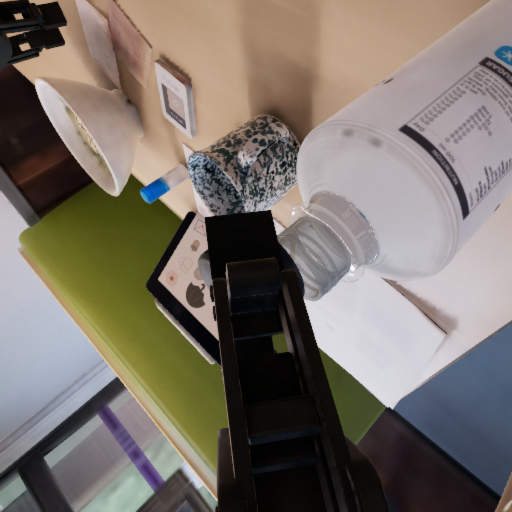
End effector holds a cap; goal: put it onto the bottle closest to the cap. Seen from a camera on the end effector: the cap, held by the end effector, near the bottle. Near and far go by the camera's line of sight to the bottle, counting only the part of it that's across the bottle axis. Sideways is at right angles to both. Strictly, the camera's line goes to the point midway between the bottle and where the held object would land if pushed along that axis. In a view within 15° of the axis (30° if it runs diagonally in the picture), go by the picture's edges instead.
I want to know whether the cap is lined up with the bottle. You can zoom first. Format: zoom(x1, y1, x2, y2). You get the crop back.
zoom(170, 180, 330, 340)
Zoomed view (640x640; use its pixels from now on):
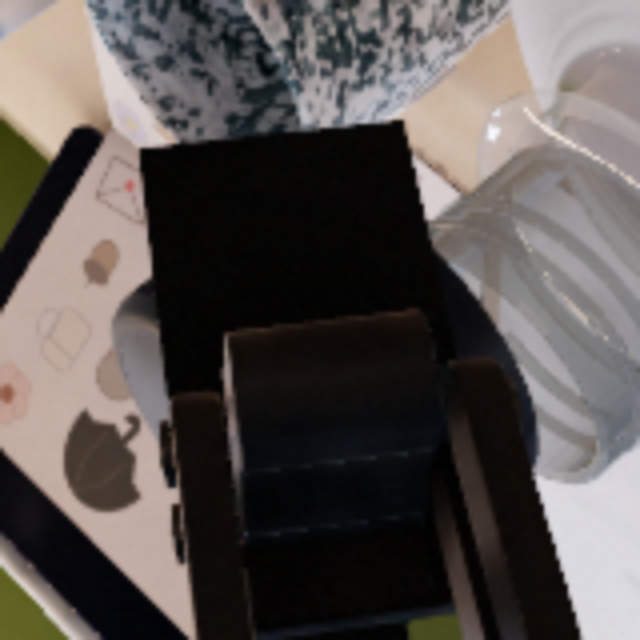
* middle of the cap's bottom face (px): (397, 329)
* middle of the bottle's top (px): (489, 371)
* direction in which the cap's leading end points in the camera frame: [0.72, -0.59, 0.37]
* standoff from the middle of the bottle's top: 5.1 mm
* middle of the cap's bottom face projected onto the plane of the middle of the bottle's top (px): (442, 291)
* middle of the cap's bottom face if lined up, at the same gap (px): (446, 409)
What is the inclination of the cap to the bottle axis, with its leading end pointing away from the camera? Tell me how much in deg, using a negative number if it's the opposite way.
0
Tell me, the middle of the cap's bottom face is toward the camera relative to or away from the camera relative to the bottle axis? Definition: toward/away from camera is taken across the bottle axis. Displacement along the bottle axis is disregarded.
toward
